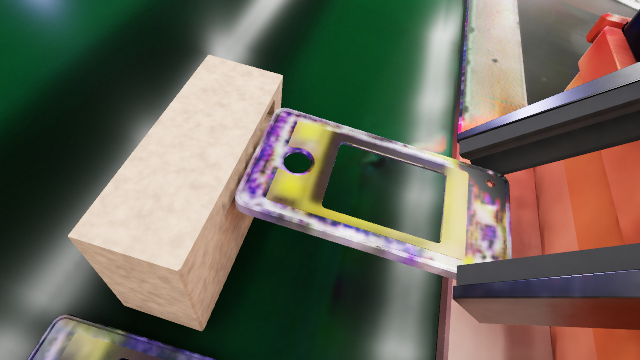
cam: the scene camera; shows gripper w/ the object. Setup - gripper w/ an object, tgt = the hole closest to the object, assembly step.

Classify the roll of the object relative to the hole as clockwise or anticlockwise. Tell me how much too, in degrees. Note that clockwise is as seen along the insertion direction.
2 degrees anticlockwise
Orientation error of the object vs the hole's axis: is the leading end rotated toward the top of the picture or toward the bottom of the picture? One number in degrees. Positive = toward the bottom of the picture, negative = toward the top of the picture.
-1
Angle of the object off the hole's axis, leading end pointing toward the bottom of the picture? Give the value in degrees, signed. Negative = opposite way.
-1
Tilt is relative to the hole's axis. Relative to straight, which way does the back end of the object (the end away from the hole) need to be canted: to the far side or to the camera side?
Camera side
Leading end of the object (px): (256, 152)
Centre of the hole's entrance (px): (251, 153)
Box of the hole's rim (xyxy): [221, 98, 274, 217]
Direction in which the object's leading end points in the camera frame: [-0.96, -0.29, 0.03]
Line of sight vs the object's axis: 78 degrees
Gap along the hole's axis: 2.9 mm
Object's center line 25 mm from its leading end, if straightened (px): (315, 170)
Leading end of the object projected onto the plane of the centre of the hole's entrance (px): (249, 150)
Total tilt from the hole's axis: 2 degrees
